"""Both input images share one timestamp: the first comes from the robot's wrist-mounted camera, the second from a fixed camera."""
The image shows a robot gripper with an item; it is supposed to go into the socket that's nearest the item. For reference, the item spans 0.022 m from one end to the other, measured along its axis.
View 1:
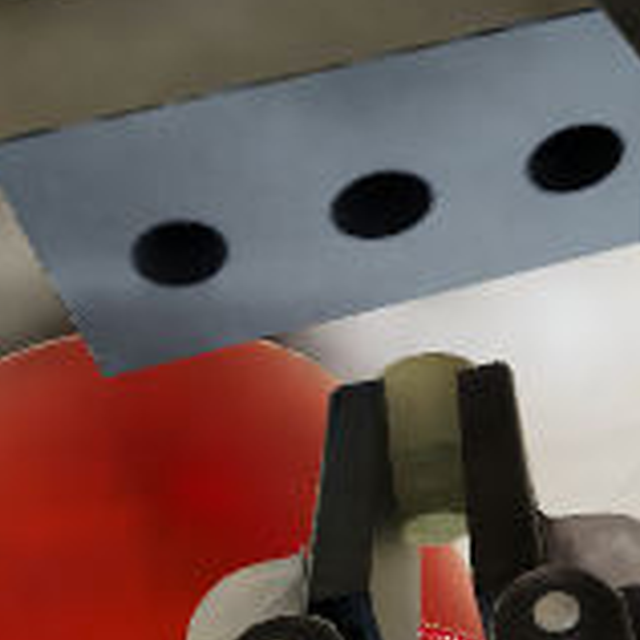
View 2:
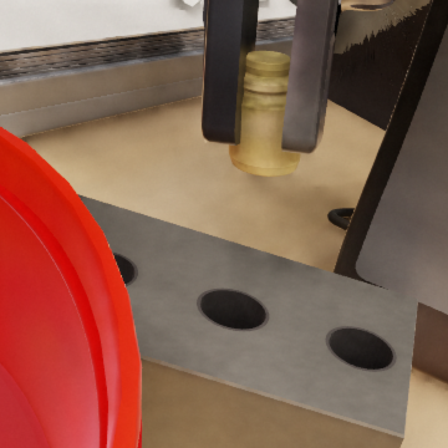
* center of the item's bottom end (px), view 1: (428, 378)
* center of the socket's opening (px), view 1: (382, 206)
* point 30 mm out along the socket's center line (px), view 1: (427, 358)
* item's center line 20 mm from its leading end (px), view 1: (437, 515)
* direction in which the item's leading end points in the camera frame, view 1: [-0.08, -0.72, 0.69]
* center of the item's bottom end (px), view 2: (264, 165)
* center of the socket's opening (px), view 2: (233, 309)
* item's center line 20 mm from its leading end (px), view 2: (268, 66)
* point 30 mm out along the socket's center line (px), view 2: (259, 196)
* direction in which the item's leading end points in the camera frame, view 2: [-0.08, 0.83, 0.54]
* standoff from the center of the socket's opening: 35.6 mm
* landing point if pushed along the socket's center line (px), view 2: (233, 300)
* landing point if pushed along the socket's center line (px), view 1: (373, 192)
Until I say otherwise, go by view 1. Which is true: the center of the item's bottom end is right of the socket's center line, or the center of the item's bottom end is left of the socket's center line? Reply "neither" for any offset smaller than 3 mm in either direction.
neither
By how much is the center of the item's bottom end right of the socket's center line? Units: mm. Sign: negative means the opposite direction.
-0.6
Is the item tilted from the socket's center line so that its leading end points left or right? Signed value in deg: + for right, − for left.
10
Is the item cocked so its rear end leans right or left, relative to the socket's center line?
left
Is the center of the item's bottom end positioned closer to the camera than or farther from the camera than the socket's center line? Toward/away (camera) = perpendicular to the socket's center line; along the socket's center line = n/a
closer
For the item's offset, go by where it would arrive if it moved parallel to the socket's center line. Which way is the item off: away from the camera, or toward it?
toward
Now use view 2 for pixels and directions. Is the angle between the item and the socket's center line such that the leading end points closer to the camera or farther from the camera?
closer
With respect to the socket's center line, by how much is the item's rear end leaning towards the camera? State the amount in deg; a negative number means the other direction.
-3
